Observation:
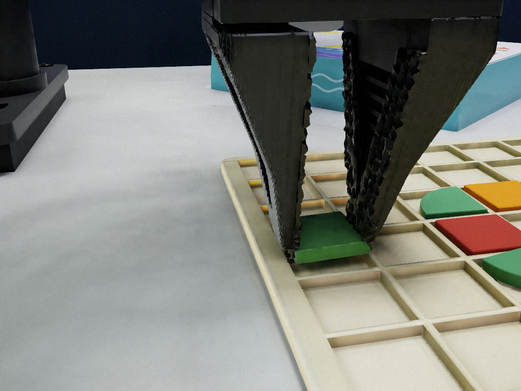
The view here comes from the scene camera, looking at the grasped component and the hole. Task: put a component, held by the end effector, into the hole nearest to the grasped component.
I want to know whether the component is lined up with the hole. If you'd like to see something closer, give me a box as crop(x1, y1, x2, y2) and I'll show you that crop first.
crop(220, 120, 440, 340)
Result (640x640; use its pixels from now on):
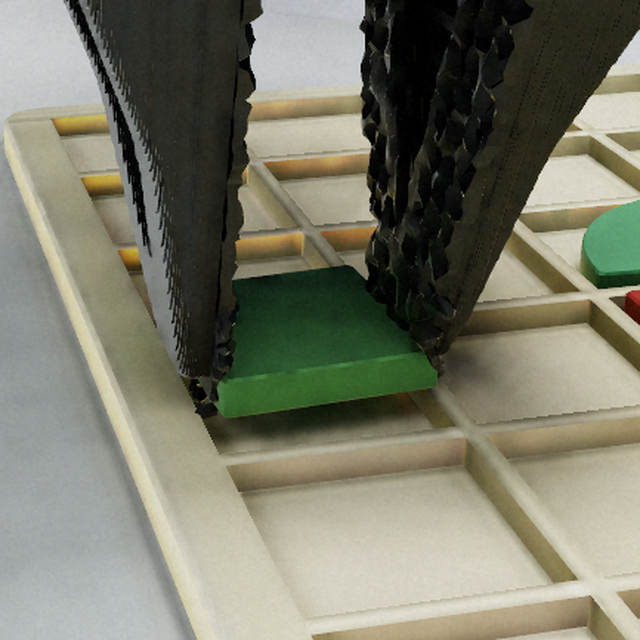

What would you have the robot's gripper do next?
Roll the component 3.6° clockwise, as seen from its rear end. Shift the component 1.4 mm right and 4.5 mm toward the camera. Then guide it straight in.

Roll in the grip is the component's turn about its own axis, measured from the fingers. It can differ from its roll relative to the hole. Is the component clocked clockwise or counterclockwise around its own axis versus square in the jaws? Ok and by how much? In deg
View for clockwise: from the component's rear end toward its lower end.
Counterclockwise, 5.5°

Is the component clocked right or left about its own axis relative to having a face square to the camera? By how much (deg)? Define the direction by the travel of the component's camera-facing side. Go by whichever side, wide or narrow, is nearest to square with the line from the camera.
Right, 21.5°

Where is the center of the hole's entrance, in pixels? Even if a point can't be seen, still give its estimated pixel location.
(302, 382)

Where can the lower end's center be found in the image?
(292, 354)

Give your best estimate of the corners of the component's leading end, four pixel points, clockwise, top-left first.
(157, 323), (350, 297), (439, 387), (223, 420)

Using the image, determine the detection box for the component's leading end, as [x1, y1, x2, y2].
[157, 297, 439, 420]

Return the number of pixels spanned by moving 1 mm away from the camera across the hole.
4.0

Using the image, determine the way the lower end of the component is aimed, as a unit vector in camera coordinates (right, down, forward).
[0.02, 0.93, 0.37]

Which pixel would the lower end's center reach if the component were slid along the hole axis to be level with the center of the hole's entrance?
(291, 364)
